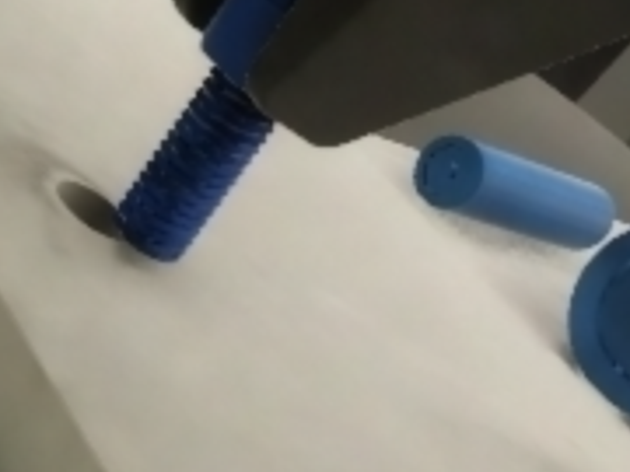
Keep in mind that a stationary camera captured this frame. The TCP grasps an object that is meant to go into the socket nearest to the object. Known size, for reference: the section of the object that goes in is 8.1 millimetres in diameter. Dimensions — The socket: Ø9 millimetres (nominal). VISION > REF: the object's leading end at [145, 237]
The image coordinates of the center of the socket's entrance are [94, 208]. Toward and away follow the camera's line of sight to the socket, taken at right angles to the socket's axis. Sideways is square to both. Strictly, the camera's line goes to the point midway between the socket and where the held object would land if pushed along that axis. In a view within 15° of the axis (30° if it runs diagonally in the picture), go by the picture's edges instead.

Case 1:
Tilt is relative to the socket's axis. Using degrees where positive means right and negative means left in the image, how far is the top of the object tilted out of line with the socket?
-3.5°
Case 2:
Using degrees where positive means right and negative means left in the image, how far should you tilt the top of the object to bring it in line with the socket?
3.5°
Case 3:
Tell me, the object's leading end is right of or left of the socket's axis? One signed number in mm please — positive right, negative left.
+5.7
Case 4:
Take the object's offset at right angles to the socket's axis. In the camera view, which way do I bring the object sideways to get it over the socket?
To the left
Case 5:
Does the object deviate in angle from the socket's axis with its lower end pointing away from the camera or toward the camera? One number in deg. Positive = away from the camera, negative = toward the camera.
+2.1
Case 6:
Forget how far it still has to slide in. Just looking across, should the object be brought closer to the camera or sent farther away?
farther away
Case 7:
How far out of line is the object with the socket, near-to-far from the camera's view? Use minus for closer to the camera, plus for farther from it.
-1.6 mm
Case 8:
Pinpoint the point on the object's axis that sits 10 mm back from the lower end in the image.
[199, 160]
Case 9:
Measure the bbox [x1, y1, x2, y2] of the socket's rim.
[57, 180, 131, 238]
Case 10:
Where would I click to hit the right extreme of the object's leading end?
[180, 261]
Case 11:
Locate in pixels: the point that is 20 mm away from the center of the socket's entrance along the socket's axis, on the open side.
[212, 56]
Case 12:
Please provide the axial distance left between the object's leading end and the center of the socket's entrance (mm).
1.5
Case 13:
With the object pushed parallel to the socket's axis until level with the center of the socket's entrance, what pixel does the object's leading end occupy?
[136, 248]
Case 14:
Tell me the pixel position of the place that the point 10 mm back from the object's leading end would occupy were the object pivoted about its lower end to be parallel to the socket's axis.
[205, 162]
